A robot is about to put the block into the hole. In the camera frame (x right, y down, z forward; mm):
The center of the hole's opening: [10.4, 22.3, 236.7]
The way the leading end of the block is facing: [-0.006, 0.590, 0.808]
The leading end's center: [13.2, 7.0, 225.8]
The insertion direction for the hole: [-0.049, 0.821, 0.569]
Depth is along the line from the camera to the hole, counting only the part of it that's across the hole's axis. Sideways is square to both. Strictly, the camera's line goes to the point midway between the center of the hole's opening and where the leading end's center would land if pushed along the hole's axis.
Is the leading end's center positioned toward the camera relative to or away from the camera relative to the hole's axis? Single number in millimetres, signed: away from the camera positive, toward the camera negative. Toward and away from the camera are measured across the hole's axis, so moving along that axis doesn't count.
-0.1
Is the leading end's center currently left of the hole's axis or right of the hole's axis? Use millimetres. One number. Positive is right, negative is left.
1.8
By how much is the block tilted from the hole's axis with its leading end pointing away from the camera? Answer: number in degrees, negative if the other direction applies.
19
